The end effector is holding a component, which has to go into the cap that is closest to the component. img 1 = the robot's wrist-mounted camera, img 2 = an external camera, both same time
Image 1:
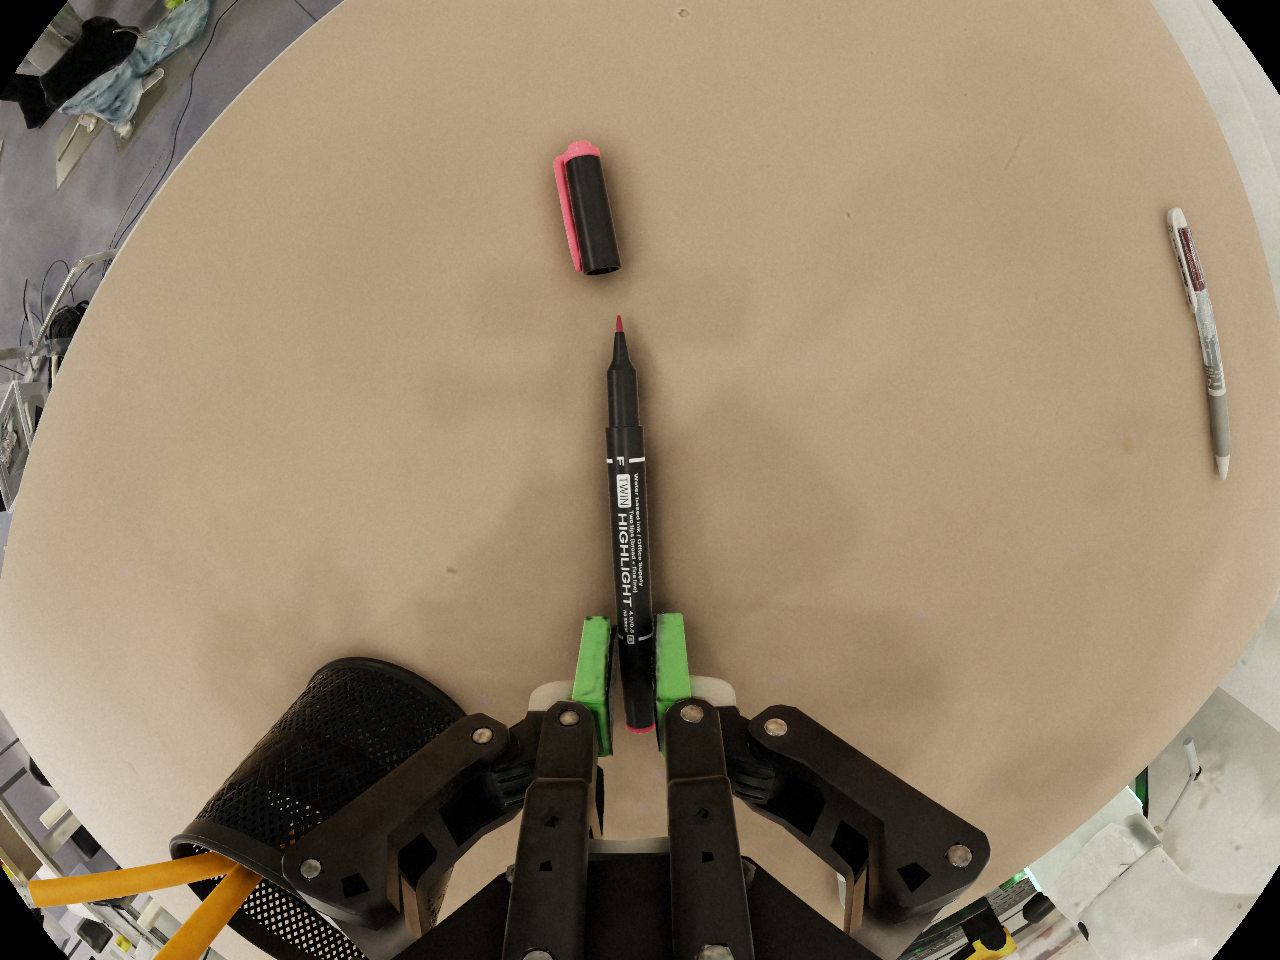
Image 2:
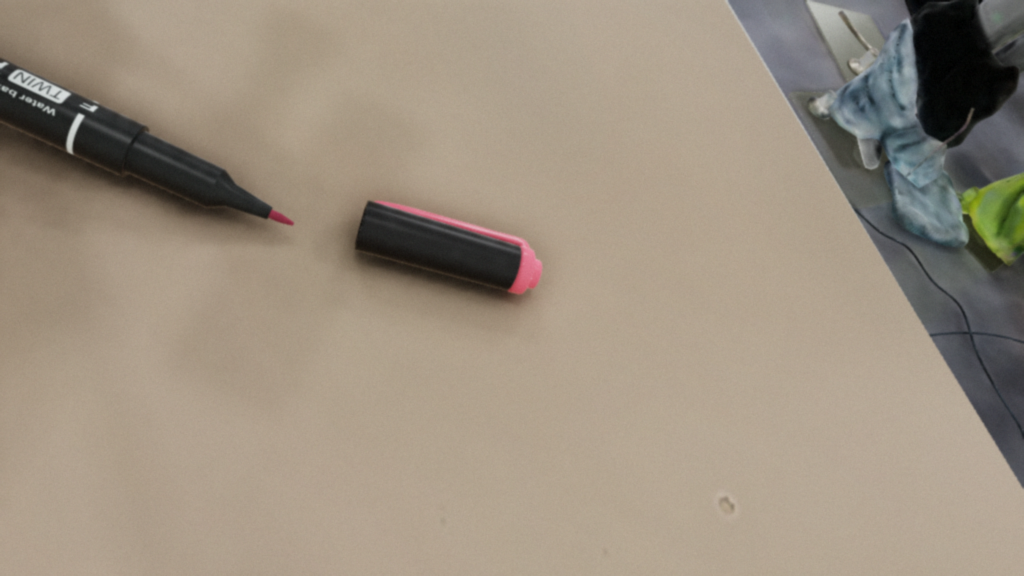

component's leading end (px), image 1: [618, 314]
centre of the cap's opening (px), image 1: [602, 270]
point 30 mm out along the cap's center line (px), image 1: [622, 377]
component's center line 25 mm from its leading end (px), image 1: [623, 404]
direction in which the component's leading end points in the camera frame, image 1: [-0.05, -0.99, -0.12]
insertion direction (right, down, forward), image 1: [-0.18, -0.96, -0.22]
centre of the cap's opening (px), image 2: [360, 224]
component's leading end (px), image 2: [293, 224]
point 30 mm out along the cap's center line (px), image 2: [206, 180]
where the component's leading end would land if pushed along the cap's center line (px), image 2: [355, 241]
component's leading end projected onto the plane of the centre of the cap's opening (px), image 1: [610, 271]
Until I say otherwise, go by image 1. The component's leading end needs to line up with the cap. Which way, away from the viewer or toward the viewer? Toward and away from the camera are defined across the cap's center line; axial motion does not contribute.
toward
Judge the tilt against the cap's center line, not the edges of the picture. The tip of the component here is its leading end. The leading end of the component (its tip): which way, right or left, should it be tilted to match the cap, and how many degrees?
Left, 7.5°
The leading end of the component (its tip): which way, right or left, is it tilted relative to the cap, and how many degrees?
Right, 7.5°
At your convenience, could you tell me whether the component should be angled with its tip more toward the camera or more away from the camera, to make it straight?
Toward
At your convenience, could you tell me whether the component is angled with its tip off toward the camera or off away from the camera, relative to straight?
Away
